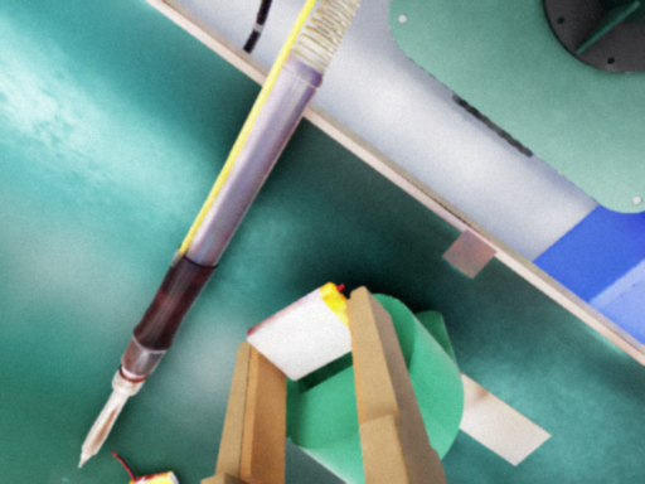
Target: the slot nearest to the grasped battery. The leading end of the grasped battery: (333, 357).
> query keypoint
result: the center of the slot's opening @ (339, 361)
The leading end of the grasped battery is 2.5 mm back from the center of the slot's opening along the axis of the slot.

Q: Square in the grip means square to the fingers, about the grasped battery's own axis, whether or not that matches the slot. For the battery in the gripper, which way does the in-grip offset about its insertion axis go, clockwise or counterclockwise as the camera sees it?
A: counterclockwise
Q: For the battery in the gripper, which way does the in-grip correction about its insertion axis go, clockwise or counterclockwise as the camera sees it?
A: clockwise
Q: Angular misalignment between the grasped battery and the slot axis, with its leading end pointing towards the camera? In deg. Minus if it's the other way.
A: -1
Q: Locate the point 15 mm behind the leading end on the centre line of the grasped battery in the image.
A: (303, 323)
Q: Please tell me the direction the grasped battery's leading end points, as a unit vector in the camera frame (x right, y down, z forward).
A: [0.55, 0.71, 0.44]
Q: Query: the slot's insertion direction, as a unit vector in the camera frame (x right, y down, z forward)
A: [0.60, 0.67, 0.43]
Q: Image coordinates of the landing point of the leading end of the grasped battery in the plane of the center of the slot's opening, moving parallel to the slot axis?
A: (338, 362)
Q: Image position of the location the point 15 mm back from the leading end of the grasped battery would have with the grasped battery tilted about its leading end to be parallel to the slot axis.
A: (300, 325)
